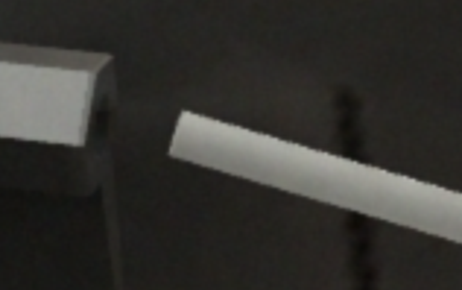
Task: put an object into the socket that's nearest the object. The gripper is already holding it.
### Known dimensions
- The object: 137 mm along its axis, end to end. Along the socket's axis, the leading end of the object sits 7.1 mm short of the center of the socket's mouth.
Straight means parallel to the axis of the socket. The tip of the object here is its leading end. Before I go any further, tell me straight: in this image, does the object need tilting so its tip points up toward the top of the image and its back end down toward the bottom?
No

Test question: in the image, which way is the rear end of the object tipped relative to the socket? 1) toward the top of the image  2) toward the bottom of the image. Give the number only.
2

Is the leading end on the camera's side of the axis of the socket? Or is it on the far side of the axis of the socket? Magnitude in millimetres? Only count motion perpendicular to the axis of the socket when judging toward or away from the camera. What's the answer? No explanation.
0.3 mm to the camera's side

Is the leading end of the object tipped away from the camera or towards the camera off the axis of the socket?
towards

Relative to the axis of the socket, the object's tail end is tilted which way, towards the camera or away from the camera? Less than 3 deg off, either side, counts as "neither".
away

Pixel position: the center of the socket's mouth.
(101, 125)

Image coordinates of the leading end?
(176, 133)

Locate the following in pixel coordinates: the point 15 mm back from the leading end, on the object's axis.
(331, 179)

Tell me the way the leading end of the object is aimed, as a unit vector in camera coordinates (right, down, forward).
[-0.96, -0.29, 0.01]

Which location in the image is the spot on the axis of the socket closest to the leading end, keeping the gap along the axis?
(176, 134)

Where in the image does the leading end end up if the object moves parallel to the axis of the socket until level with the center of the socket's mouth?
(101, 124)

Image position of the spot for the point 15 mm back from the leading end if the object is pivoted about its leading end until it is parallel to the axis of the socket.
(338, 152)
